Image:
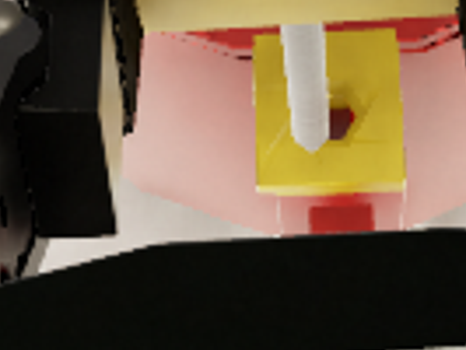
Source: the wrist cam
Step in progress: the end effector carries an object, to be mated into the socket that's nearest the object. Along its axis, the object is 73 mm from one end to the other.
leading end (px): (312, 145)
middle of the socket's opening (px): (328, 113)
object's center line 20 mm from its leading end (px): (307, 83)
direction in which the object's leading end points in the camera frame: [0.05, 0.37, 0.93]
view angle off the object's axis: 19°
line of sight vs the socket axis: 20°
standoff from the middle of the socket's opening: 17 mm
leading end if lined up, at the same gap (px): (326, 63)
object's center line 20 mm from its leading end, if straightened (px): (308, 82)
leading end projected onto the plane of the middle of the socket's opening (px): (315, 191)
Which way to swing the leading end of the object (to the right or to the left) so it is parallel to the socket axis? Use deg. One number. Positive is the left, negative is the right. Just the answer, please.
0
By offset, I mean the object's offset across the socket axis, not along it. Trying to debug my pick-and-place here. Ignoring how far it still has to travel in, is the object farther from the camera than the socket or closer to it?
Closer
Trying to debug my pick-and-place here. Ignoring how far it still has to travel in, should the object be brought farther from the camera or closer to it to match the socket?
Farther
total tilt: 0°
